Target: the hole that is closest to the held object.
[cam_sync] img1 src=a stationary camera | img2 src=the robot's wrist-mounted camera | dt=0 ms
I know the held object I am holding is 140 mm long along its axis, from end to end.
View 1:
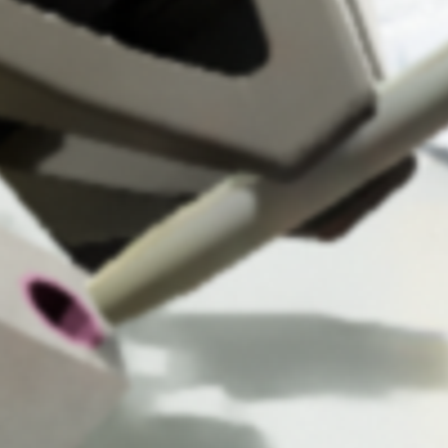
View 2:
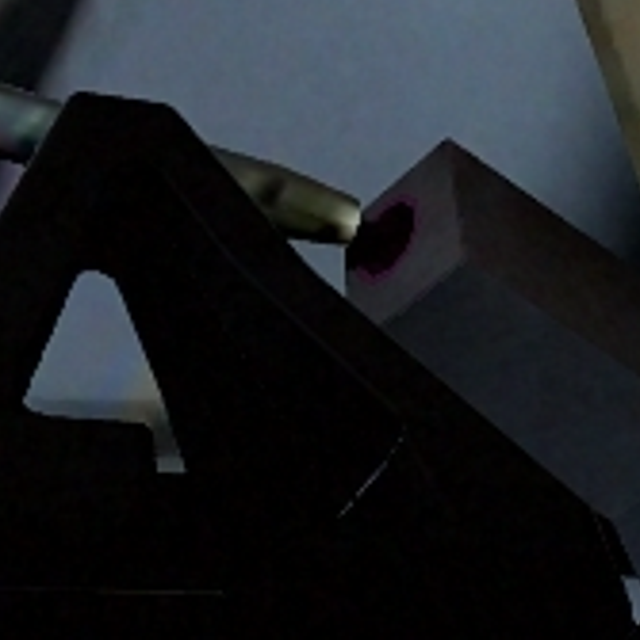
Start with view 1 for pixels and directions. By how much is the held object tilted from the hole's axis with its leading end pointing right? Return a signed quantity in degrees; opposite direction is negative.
-17

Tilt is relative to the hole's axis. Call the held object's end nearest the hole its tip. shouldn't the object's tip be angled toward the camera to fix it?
no

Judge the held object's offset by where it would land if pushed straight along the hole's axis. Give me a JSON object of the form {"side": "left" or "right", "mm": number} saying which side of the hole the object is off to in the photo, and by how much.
{"side": "right", "mm": 3}
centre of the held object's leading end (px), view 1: (100, 304)
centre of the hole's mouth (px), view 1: (62, 310)
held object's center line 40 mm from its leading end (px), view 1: (383, 125)
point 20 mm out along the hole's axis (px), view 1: (163, 191)
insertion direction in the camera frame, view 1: [-0.64, 0.76, 0.12]
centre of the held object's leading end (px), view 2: (352, 222)
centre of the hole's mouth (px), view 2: (387, 238)
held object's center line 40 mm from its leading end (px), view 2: (63, 139)
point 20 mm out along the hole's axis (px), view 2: (270, 160)
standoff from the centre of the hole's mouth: 4 mm
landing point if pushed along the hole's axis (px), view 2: (375, 237)
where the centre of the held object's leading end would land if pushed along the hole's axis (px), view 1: (80, 327)

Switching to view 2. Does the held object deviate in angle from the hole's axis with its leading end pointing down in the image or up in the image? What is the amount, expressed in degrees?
up, 17 deg

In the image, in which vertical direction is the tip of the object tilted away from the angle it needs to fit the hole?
Up
